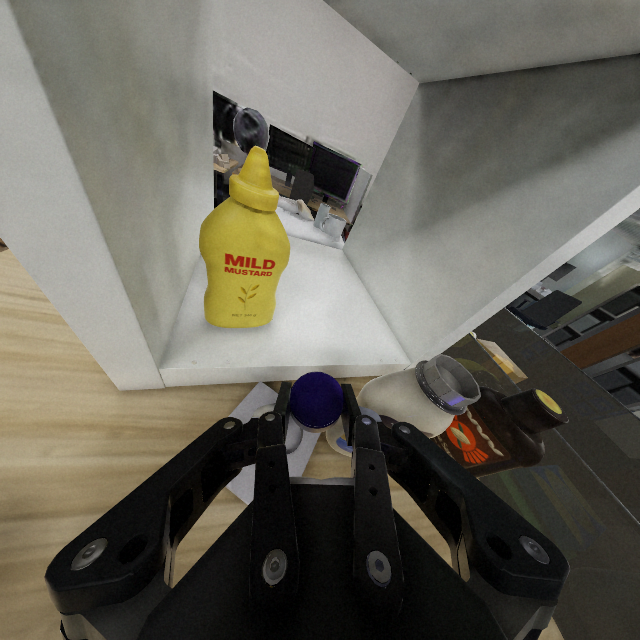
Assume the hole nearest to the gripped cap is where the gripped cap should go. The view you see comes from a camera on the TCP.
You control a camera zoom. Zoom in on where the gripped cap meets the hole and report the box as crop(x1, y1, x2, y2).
crop(240, 360, 380, 500)
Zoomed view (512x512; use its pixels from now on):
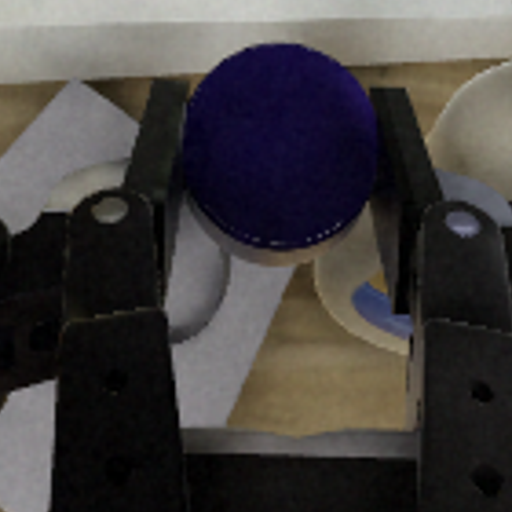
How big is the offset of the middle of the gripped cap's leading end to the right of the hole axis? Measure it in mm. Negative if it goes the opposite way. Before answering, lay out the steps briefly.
Leading end at (277, 157), hole at (162, 261)
Gap along the axis ≈ 84.3 mm
Pushed straight in, it lands at (179, 271)
Its miss has a component of 18.0 px to the right
Scale that way ≈ 3.4 px/mm
Offset = 18.0 / 3.4 = 5.3 mm
=> +5.3
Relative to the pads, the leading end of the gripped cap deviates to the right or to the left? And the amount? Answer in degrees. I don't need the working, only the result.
0°
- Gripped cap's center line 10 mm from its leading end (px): (280, 141)
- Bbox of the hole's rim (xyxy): [90, 187, 230, 347]
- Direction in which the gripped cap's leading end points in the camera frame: [-0.07, 0.65, 0.76]
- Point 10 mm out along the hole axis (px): (170, 251)
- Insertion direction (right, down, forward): [-0.35, 0.68, 0.65]
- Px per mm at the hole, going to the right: 3.4
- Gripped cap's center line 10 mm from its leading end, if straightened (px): (294, 138)
